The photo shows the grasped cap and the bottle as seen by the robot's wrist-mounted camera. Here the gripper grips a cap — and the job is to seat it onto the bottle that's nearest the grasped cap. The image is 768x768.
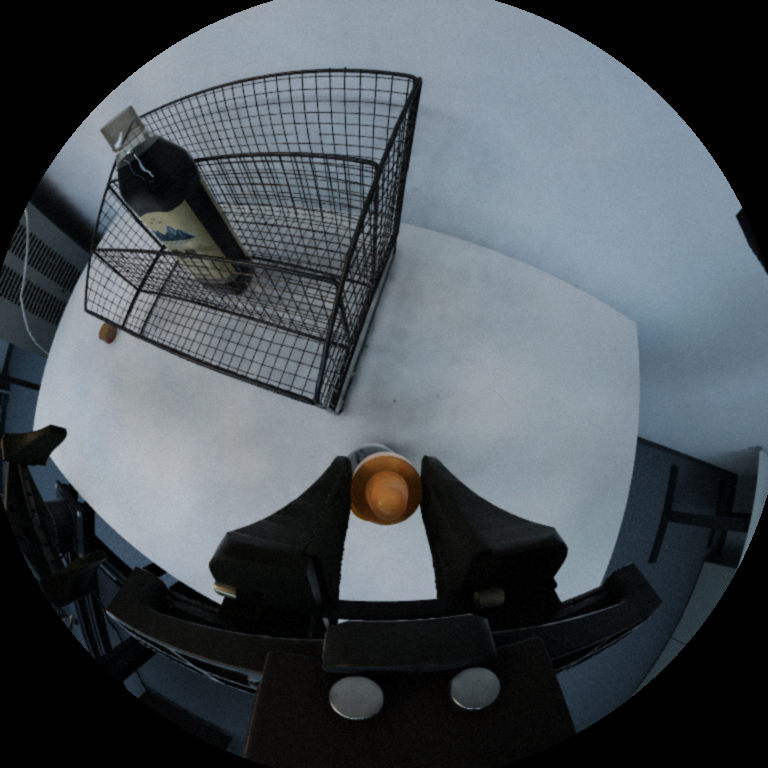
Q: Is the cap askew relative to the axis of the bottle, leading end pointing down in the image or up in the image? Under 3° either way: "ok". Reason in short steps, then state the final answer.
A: Leading end at (385, 484)
30 mm back along its center line: (387, 496)
If it were straight, that would be at (388, 497)
The difference has a component of 0.8 px up in the image
At about 2.6 px/mm, that's 0.8 / 2.6 = 0.3 mm
Its tail end leans asin(0.3 / 30) = 1° that way, so its leading end points down in the image
Final answer: ok
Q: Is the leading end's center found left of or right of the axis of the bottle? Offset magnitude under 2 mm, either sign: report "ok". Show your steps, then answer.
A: Leading end at (385, 484), bottle at (371, 499)
Gap along the axis ≈ 15.8 mm
Pushed straight on, it lands at (384, 479)
Its miss has a component of 12.7 px right
Scale that way ≈ 1.89 px/mm
Offset = 12.7 / 1.89 = 6.7 mm
Final answer: right
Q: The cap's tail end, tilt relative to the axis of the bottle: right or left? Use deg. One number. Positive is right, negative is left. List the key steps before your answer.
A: Leading end at (385, 484)
30 mm back along its center line: (387, 496)
If it were straight, that would be at (388, 497)
The difference has a component of 0.8 px left
At about 2.74 px/mm, that's 0.8 / 2.74 = 0.3 mm
Its tail end leans asin(0.3 / 30) = 1° that way, so its leading end points right
Final answer: -1
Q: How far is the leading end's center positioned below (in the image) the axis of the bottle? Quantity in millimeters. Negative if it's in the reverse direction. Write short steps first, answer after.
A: Leading end at (385, 484), bottle at (371, 499)
Gap along the axis ≈ 15.8 mm
Pushed straight on, it lands at (384, 479)
Its miss has a component of 20.0 px up in the image
Scale that way ≈ 1.81 px/mm
Offset = 20.0 / 1.81 = 11.0 mm
Final answer: -11.0
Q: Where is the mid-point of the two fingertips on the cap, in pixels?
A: (386, 474)
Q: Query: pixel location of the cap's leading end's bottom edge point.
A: (385, 515)
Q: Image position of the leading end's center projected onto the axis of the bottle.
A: (371, 506)
